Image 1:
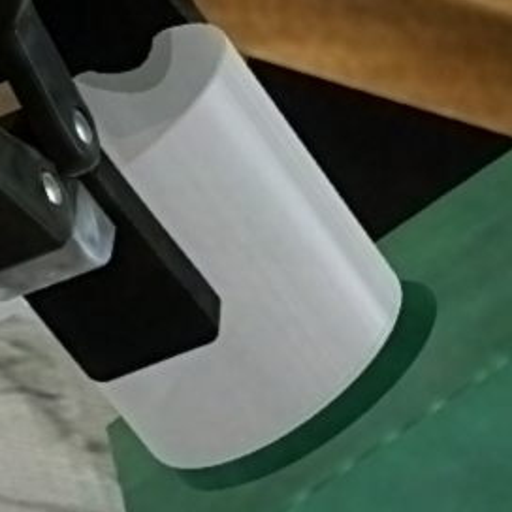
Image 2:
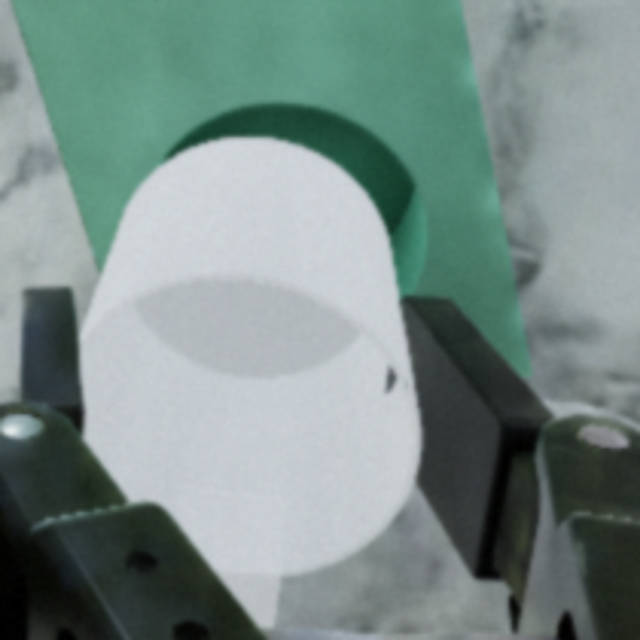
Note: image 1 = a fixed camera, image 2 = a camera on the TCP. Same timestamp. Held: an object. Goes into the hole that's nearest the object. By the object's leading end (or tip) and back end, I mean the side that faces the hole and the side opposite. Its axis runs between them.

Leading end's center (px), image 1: (278, 369)
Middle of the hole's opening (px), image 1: (304, 384)
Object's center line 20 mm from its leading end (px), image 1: (204, 271)
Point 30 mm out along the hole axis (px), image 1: (191, 233)
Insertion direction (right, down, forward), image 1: [0.57, 0.74, 0.35]
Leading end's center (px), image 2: (250, 261)
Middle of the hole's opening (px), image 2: (280, 236)
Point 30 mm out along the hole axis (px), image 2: (270, 329)
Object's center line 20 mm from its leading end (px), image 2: (244, 321)
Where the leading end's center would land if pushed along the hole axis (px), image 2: (251, 256)
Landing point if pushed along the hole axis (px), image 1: (285, 380)
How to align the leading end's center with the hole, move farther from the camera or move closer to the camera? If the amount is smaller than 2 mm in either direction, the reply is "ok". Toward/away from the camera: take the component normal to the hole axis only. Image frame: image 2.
Closer
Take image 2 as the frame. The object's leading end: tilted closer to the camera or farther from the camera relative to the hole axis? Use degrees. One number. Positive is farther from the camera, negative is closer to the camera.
0.8
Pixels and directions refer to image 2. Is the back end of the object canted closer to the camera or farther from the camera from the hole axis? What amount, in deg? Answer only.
0.8 deg closer
